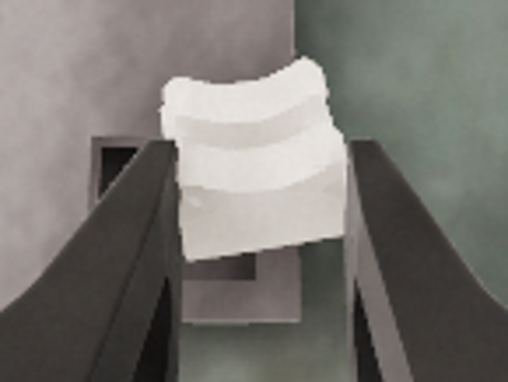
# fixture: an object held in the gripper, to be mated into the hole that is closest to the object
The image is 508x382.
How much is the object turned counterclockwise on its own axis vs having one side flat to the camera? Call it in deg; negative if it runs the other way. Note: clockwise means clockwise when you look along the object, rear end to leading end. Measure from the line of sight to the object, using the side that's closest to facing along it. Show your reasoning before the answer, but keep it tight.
Across its leading end, its midline runs from (174, 203) to (334, 178)
Square to the camera, that would run from (174, 194) to (336, 187)
So it's rolled about 8° counterclockwise
Answer: 8
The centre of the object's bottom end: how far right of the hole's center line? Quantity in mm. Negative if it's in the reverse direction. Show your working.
Leading end at (255, 191), hole at (171, 207)
Gap along the axis ≈ 7.3 mm
Pushed straight in, it lands at (256, 199)
Its miss has a component of 85.3 px right
Scale that way ≈ 7.99 px/mm
Offset = 85.3 / 7.99 = 10.7 mm
Answer: 10.7
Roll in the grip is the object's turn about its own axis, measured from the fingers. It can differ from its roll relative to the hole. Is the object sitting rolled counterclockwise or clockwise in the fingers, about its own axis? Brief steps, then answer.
Across its leading end, its midline runs from (174, 203) to (334, 178)
Square in the fingers, that would run from (174, 190) to (337, 190)
So it's rolled about 11° counterclockwise
Answer: counterclockwise
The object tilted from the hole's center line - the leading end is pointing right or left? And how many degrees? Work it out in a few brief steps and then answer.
Leading end at (255, 191)
10 mm back along its center line: (253, 140)
If it were straight, that would be at (254, 179)
The difference has a component of 1.3 px left
At about 9.08 px/mm, that's 1.3 / 9.08 = 0.1 mm
Its rear end leans asin(0.1 / 10) = 1° that way, so its leading end points right
Answer: right, 1°
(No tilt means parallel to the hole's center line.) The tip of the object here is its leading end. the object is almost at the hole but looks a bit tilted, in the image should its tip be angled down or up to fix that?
its tip should be angled up.
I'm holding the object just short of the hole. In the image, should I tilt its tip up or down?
Up
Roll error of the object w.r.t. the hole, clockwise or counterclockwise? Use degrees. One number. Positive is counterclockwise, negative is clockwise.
10
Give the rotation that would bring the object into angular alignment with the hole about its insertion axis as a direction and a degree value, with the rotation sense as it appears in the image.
clockwise 10 deg
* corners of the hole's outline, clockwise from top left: (90, 134), (254, 135), (255, 280), (86, 277)
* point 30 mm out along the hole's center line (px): (143, 169)
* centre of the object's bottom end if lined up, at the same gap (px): (165, 199)
